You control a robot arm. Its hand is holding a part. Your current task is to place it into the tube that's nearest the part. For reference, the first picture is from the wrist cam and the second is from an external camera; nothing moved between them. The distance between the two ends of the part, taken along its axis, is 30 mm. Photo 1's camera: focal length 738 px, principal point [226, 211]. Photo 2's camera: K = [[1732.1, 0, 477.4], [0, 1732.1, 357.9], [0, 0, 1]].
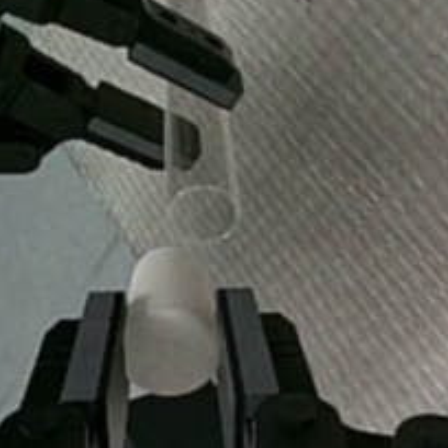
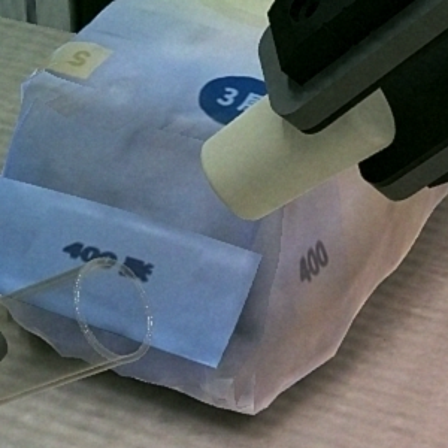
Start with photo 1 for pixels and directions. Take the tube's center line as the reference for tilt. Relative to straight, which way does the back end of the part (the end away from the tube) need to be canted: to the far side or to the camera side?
Far side
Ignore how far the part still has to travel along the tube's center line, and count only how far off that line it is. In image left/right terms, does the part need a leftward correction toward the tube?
No
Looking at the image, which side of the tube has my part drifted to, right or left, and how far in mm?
Left, 9 mm
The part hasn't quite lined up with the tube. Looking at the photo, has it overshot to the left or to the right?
It has overshot to the left.
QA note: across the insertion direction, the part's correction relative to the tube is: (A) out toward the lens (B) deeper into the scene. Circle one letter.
B
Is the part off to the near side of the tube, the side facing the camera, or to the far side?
near
